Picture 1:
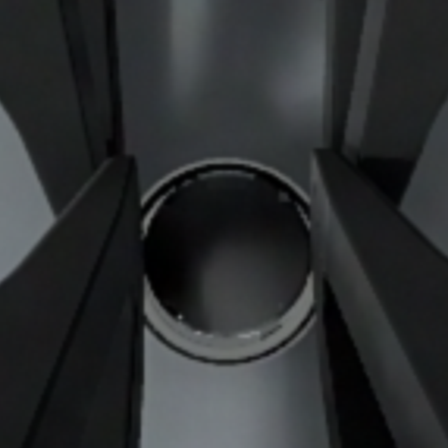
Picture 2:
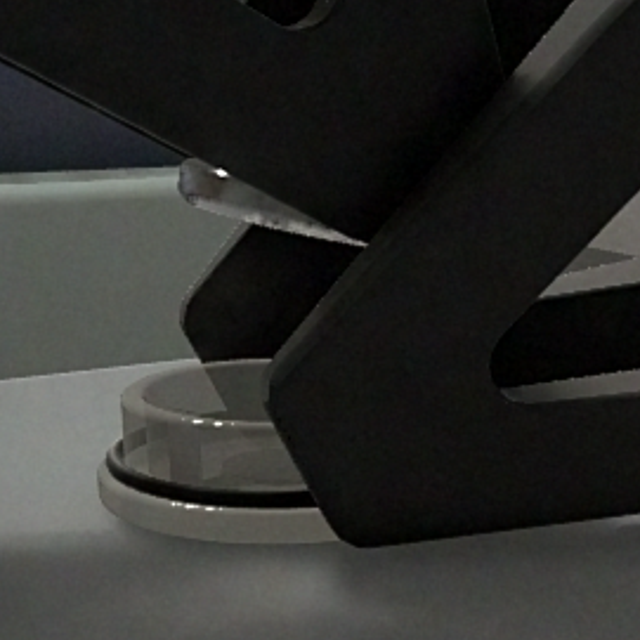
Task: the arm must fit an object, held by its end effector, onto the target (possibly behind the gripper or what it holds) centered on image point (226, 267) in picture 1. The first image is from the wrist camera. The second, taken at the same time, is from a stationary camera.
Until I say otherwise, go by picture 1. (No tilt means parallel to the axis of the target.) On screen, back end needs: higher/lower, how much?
Lower, 12°
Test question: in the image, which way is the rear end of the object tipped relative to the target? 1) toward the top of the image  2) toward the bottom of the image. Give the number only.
1
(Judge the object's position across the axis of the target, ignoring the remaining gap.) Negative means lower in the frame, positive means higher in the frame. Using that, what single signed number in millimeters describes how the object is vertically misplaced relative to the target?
+2.3 mm
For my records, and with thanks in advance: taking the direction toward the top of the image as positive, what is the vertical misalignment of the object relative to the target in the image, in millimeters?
+2.3 mm
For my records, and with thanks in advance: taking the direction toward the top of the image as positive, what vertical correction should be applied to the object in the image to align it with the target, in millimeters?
-2.3 mm
